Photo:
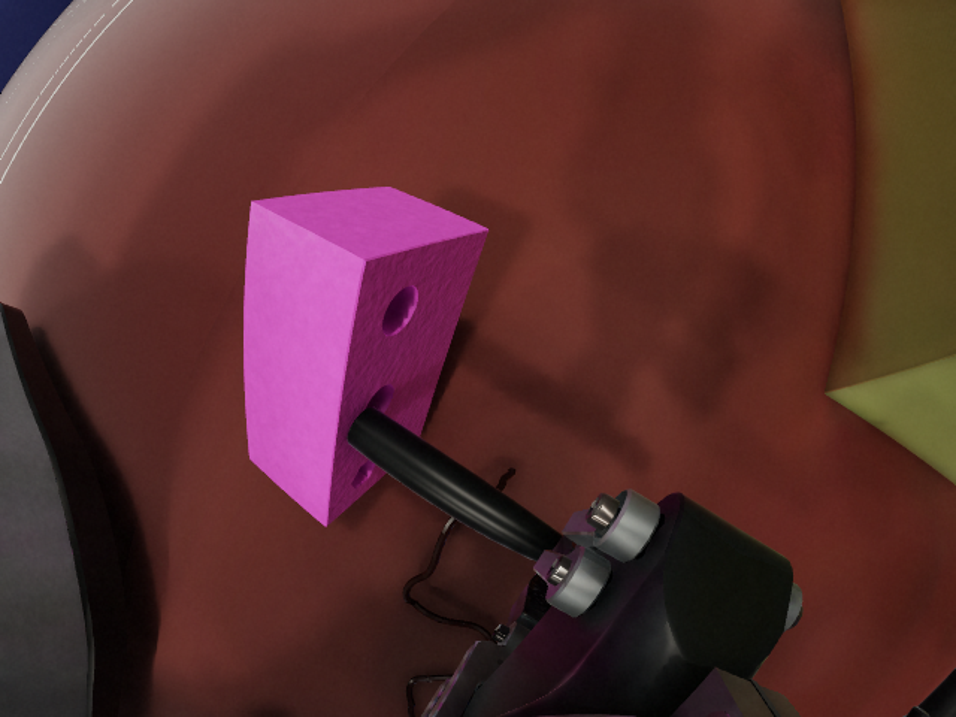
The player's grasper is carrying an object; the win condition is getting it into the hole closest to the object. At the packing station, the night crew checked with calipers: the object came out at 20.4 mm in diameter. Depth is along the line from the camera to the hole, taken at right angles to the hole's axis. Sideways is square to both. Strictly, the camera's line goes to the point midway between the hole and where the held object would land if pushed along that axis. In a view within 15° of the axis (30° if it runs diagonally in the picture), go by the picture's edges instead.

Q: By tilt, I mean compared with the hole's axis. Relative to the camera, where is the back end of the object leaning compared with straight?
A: Away from the camera
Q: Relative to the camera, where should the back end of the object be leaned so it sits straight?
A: Toward the camera
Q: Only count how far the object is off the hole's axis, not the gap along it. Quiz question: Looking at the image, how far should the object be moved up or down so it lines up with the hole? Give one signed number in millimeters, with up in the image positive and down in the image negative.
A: +12 mm
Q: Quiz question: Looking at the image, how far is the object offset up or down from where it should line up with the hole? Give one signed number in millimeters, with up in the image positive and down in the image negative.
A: -12 mm
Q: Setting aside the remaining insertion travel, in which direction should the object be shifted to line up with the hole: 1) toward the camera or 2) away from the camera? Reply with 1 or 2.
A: 2
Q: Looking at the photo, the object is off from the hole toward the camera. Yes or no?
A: Yes
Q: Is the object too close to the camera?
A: Yes.
